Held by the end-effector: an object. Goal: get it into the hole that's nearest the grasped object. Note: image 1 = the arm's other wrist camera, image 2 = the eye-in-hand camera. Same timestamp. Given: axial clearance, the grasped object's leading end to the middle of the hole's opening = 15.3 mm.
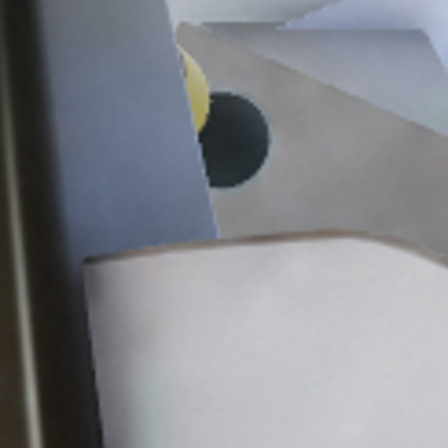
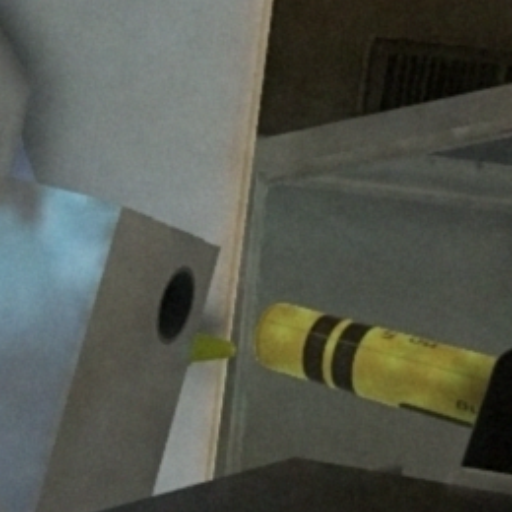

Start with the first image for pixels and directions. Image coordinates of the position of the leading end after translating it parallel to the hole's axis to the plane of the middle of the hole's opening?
[198, 182]
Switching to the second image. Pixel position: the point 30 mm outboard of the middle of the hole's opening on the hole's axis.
[394, 366]
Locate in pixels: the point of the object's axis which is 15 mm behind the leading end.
[379, 364]
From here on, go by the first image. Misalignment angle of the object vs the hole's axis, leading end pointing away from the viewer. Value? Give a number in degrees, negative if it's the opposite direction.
8
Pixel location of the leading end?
[164, 101]
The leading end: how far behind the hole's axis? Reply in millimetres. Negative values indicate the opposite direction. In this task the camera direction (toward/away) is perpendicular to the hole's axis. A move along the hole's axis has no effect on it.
-3.0
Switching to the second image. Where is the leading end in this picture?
[271, 334]
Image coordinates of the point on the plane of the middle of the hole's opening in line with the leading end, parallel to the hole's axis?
[162, 303]
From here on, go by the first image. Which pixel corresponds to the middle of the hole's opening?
[219, 139]
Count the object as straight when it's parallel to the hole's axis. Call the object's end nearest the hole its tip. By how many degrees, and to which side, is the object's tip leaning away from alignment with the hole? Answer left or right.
10 degrees, right
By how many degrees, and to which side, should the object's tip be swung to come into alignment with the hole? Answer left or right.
10 degrees, left
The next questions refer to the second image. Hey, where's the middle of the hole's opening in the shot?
[176, 305]
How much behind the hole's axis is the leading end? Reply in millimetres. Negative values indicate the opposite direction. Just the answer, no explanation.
-4.4
